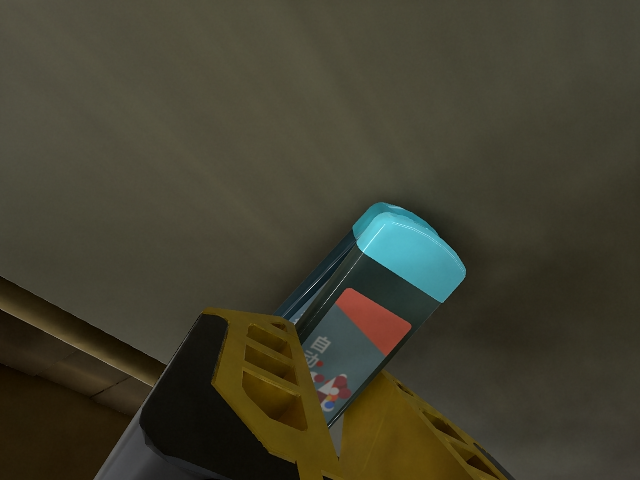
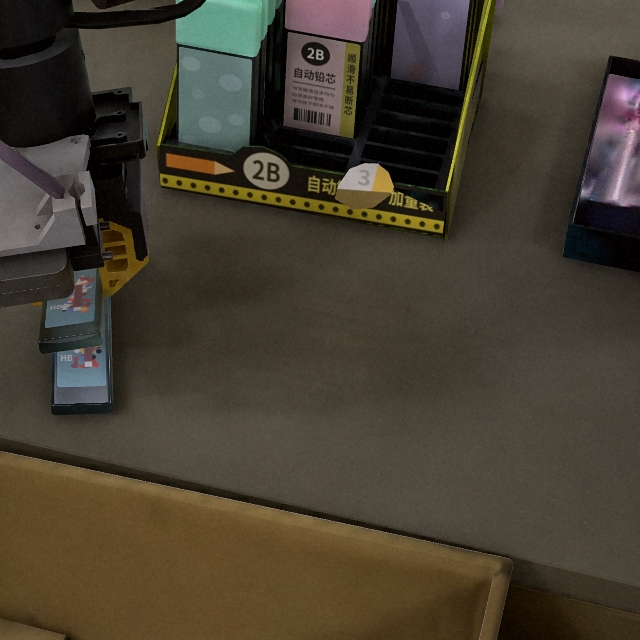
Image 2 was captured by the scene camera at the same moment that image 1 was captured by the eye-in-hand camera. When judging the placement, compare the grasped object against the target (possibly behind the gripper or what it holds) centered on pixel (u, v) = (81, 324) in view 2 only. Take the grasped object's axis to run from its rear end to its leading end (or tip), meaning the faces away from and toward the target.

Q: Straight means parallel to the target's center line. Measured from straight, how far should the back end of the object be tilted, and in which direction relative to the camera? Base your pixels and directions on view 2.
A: 16°, toward the camera
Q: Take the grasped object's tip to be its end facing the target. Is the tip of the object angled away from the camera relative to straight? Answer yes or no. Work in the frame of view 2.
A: no
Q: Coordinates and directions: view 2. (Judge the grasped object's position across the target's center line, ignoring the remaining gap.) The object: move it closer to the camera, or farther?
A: Closer
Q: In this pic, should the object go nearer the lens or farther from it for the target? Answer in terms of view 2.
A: Nearer
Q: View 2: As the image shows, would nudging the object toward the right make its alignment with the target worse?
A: No
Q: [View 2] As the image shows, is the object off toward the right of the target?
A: No
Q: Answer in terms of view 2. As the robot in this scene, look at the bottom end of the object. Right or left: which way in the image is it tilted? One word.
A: right
